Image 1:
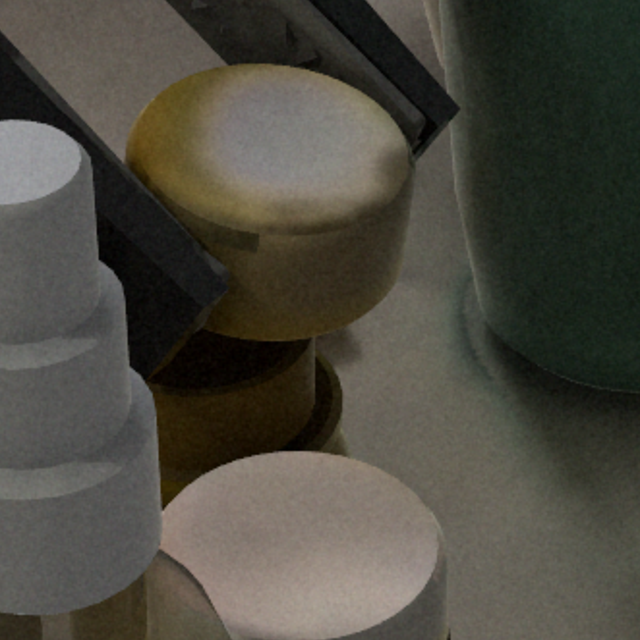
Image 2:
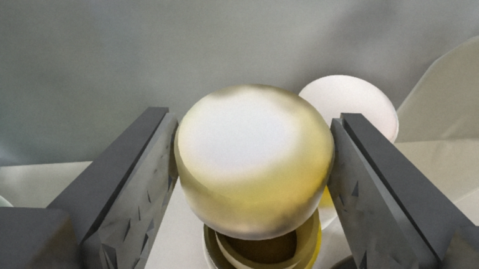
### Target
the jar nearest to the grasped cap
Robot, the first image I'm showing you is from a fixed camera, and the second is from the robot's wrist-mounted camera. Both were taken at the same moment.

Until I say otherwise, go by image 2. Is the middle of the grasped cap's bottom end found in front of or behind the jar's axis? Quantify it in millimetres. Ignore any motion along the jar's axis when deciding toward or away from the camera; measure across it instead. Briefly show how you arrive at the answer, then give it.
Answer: Image 2: lower end at (251, 174), jar at (266, 213)
Image 1: lower end at (258, 248), jar at (198, 323)
Let g be the gap along the axis, d the offset away from image 2's camera, and s the offset to the right in image 2
s ≈ -5.1 mm
In image 2 it looks 7.4 mm out along the axis: 0.32 g + 0.94 d + 0.1 s = 7.4
In image 1 it looks 8.0 mm out along the axis: 0.79 g - 0.46 d - 0.4 s = 8.0
Solving: g = 10.4 mm, d = 4.9 mm
Final answer: 4.9 mm behind
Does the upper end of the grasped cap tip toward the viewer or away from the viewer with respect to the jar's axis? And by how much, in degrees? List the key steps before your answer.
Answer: Lower end at (251, 174)
10 mm back along its center line: (253, 147)
If it were straight, that would be at (254, 153)
The difference has a component of 6.0 px away from the viewer
At about 4.33 px/mm, that's 6.0 / 4.33 = 1.4 mm
Its upper end leans asin(1.4 / 10) = 8° that way, so its lower end points toward the viewer
Final answer: 8° away
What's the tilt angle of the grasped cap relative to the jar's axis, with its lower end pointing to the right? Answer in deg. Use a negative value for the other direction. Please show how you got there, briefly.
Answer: Lower end at (251, 174)
10 mm back along its center line: (253, 147)
If it were straight, that would be at (254, 153)
The difference has a component of 1.8 px to the left
At about 4.95 px/mm, that's 1.8 / 4.95 = 0.4 mm
Its upper end leans asin(0.4 / 10) = 2° that way, so its lower end points to the right
Final answer: 2
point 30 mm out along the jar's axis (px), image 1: (189, 100)
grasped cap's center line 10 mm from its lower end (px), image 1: (268, 178)
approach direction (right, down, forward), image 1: [0.06, 0.76, 0.65]
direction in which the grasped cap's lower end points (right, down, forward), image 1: [-0.06, 0.70, 0.71]
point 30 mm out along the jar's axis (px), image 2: (282, 157)
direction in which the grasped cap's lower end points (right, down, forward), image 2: [-0.01, 0.64, 0.76]
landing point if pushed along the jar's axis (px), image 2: (249, 191)
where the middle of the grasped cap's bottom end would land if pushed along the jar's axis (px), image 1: (260, 322)
